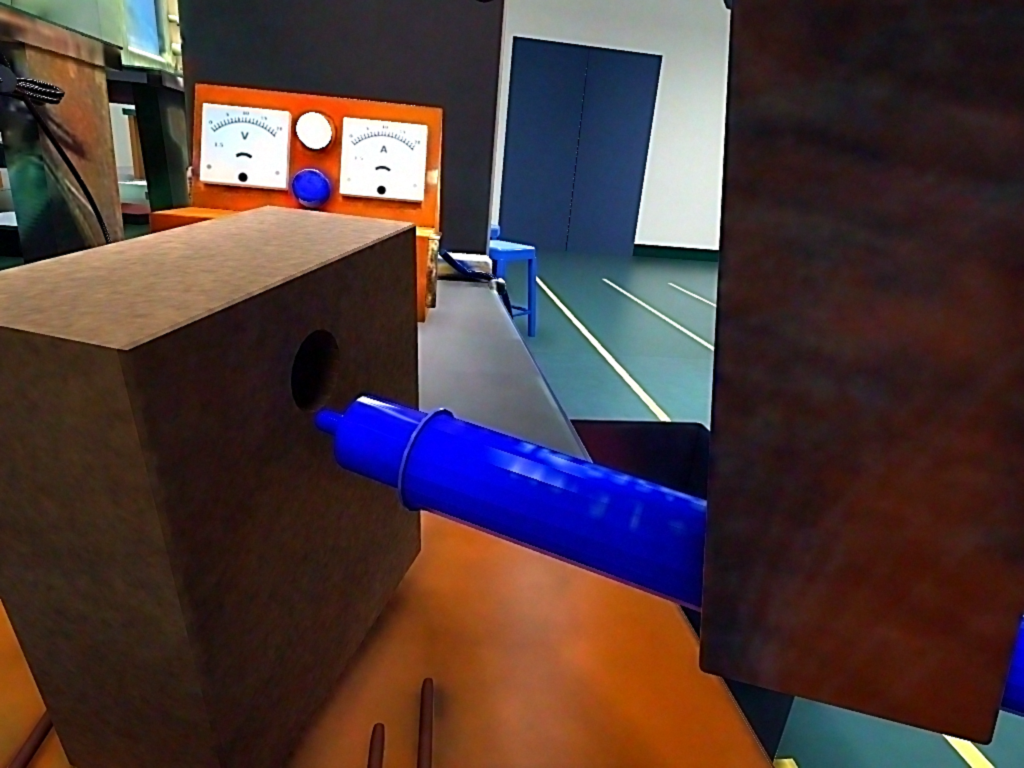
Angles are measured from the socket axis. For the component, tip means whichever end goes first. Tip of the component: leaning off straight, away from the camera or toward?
Away
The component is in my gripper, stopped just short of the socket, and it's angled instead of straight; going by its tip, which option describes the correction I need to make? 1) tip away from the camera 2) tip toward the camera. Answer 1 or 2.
2
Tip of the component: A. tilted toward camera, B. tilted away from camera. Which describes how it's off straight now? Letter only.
B
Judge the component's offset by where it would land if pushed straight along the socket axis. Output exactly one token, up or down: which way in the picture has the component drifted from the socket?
down
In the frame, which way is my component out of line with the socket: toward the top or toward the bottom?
bottom
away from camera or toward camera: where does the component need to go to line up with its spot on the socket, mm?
away from camera, 4.9 mm
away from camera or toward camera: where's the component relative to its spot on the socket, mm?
toward camera, 4.9 mm
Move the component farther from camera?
Yes
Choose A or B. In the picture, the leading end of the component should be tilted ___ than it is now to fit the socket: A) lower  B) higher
A
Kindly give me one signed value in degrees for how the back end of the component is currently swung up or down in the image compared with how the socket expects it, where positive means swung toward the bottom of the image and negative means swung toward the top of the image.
+5.7°
